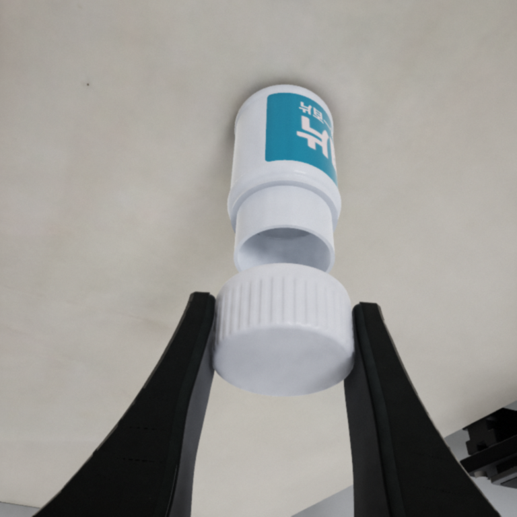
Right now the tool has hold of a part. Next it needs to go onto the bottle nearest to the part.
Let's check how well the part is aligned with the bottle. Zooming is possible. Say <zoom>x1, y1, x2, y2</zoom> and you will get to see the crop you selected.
<zoom>140, 80, 450, 390</zoom>
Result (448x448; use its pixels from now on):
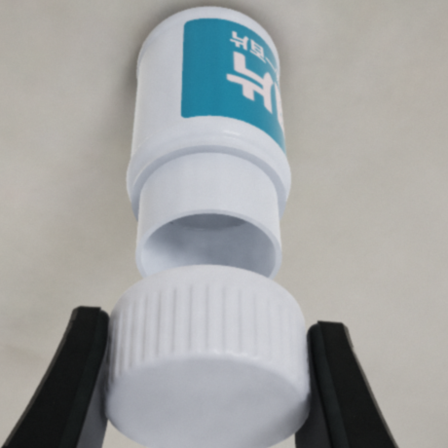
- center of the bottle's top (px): [208, 260]
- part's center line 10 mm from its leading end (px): [206, 372]
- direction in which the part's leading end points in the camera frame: [0.03, -0.76, 0.65]
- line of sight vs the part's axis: 54.2 degrees
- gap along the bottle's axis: 22.5 mm
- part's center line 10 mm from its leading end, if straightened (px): [206, 372]
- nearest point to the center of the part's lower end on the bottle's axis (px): [208, 349]
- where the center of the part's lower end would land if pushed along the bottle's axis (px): [206, 235]
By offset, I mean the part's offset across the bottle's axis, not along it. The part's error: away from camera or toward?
Toward the camera.
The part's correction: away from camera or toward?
Away from the camera.
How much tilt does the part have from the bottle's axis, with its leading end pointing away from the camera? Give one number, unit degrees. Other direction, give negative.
+0.4
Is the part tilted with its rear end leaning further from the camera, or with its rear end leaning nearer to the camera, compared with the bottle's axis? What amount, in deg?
0.4 degrees nearer
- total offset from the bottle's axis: 7.7 mm
